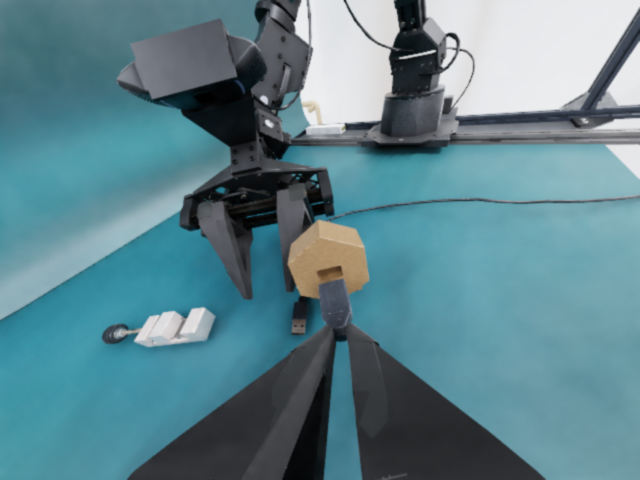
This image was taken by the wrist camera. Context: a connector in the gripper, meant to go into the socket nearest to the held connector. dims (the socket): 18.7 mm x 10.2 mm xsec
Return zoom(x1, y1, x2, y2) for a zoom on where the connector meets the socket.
zoom(240, 240, 380, 380)
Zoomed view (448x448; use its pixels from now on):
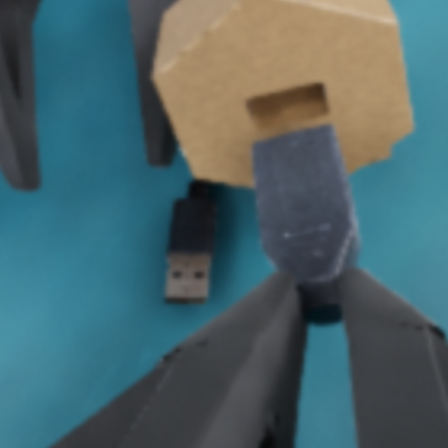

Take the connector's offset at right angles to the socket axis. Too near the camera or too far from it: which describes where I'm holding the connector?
Too near the camera.

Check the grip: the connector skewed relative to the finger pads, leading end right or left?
left

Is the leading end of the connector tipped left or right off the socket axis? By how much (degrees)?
left, 1°

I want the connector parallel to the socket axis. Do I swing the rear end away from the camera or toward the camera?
toward

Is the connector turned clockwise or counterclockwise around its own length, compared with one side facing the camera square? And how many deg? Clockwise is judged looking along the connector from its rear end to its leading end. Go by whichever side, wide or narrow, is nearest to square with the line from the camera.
counterclockwise, 6°

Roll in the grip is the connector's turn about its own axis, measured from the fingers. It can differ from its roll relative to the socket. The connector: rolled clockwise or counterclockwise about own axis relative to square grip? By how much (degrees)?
0°

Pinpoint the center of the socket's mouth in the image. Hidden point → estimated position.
[288, 106]

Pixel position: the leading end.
[295, 143]

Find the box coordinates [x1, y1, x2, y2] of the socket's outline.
[243, 80, 332, 131]

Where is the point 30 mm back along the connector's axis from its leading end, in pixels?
[320, 288]

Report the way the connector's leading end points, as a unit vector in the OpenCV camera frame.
[-0.09, -0.62, 0.78]

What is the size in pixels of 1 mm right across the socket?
4.3

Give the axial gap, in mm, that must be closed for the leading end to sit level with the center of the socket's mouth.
15.2 mm

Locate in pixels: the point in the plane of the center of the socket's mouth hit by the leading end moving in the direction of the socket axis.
[288, 97]
